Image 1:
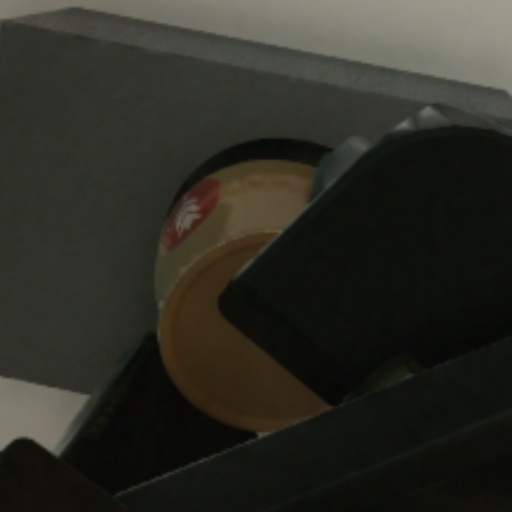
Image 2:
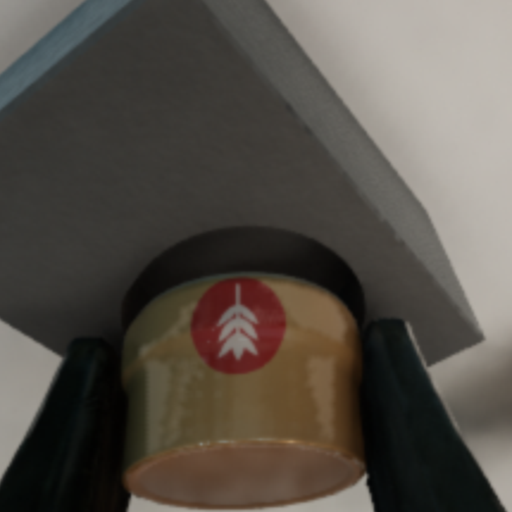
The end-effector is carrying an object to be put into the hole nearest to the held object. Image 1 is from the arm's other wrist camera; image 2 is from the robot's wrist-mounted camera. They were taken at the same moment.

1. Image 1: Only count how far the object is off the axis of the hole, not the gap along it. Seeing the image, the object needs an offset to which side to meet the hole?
The right

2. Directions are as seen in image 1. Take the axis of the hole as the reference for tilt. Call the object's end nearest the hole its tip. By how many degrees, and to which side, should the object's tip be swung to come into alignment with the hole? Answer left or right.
10 degrees, right

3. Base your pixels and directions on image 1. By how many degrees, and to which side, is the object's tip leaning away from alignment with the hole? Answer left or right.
10 degrees, left

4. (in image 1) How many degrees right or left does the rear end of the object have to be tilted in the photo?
10° left.

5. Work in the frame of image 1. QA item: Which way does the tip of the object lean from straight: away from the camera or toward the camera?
The tip leans 7° toward the camera.

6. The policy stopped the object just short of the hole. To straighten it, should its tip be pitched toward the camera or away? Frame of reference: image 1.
Its tip should be pitched away from the camera.
